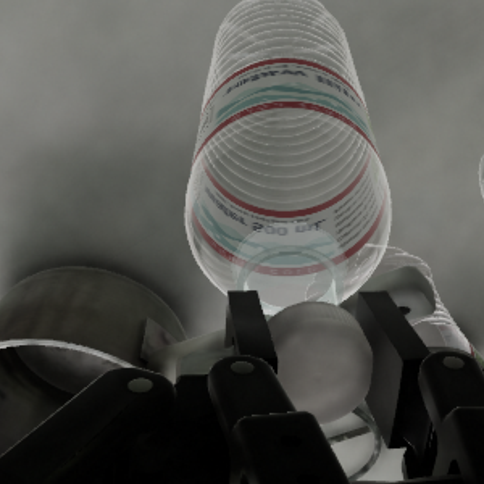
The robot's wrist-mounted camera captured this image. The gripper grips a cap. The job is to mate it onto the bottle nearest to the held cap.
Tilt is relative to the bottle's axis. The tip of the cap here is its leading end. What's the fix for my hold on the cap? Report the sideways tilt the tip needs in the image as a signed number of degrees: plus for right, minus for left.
9°

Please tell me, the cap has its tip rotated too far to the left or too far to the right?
Too far to the left.

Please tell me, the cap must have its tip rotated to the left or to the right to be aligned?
To the right.

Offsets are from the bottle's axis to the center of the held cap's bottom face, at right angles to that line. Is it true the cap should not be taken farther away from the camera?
Yes

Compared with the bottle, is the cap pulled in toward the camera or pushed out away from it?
Pushed out

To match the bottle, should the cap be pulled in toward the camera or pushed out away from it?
Pulled in

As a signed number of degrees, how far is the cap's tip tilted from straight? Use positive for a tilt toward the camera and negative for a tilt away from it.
-18°

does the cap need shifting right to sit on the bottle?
no

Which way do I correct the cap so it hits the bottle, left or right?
left
